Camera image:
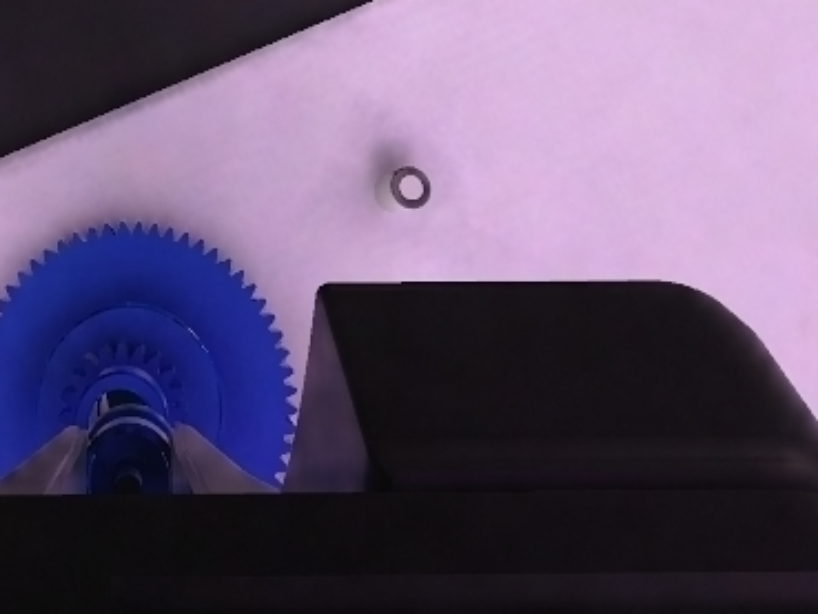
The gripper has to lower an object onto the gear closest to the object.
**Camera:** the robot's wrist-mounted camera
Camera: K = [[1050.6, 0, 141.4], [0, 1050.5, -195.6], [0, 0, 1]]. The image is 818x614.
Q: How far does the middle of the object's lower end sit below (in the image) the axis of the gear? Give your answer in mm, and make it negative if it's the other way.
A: 2.5

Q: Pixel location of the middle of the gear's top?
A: (120, 425)

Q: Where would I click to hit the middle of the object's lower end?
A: (130, 461)

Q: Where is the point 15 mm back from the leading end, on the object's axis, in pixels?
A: (129, 481)

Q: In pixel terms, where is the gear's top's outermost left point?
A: (71, 425)

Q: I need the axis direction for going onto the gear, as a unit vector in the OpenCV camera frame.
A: [0.02, 0.40, 0.92]

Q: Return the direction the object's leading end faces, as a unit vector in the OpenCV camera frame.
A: [0.00, 0.40, 0.92]

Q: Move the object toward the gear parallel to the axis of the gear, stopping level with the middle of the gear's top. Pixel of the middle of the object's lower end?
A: (133, 443)
